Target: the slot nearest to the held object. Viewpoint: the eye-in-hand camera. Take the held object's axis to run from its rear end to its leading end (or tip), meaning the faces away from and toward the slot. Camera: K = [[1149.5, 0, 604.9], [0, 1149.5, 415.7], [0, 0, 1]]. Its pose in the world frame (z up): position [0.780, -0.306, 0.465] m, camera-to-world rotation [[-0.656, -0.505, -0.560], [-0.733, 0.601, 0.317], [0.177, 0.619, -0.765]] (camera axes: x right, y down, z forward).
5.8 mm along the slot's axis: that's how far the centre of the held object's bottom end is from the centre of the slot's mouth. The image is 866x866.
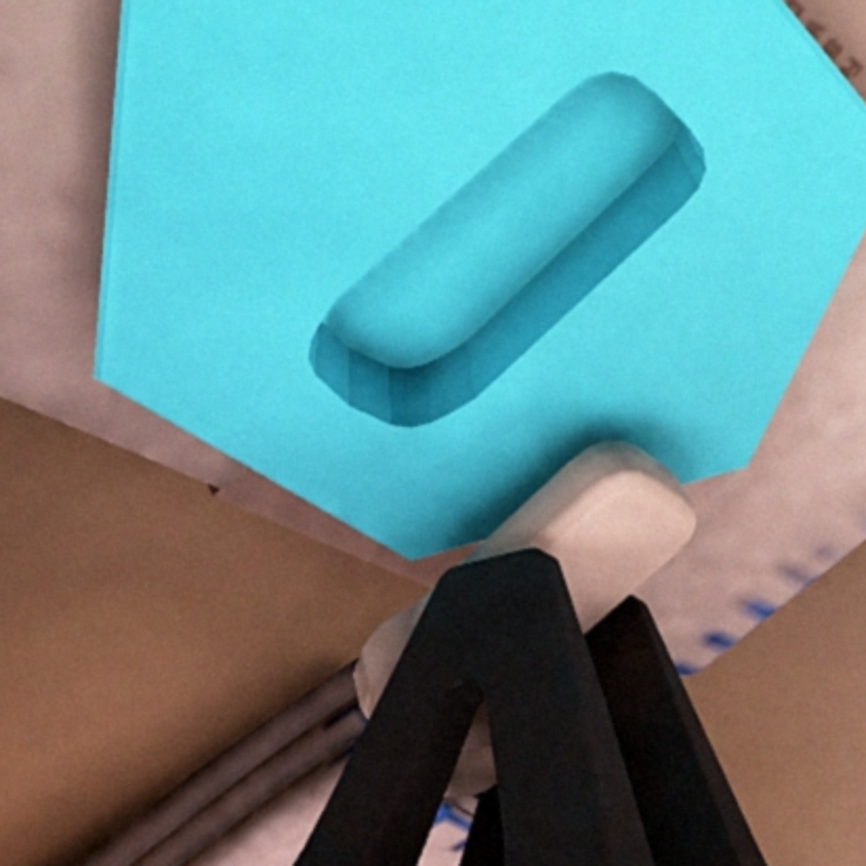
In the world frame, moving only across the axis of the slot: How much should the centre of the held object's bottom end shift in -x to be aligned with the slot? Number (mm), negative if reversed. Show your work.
Move right ≈ 4.7 mm, along [-0.61, -0.80, 0.00]
Move away from the camera ≈ -39.5 mm, along [-0.80, 0.61, 0.00]
x: 4.7 × -0.61 + -39.5 × -0.8 = 28.7 mm
=> -28.7

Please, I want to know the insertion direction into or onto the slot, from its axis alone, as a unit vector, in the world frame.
[0.00, 0.00, -1.00]

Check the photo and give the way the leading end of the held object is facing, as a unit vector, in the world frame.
[0.10, 0.10, -0.99]

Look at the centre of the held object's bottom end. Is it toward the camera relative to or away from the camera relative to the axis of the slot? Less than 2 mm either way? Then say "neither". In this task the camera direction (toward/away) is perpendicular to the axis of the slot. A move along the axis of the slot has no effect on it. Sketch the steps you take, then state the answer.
Leading end at [511, 575], slot at [500, 267]
Gap along the axis ≈ 5.8 mm
Pushed straight in, it lands at [506, 542]
Its miss has a component of 268.9 px away from the camera
Scale that way ≈ 6.8 px/mm
Offset = 268.9 / 6.8 = 39.5 mm
=> away

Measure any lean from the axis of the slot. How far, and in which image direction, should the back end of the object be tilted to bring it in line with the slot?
8° to the left

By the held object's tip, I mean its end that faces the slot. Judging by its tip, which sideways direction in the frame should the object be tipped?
Right

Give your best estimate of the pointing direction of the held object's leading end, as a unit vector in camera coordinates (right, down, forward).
[-0.31, -0.60, 0.74]

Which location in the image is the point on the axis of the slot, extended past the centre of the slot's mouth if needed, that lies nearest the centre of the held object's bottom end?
[506, 298]
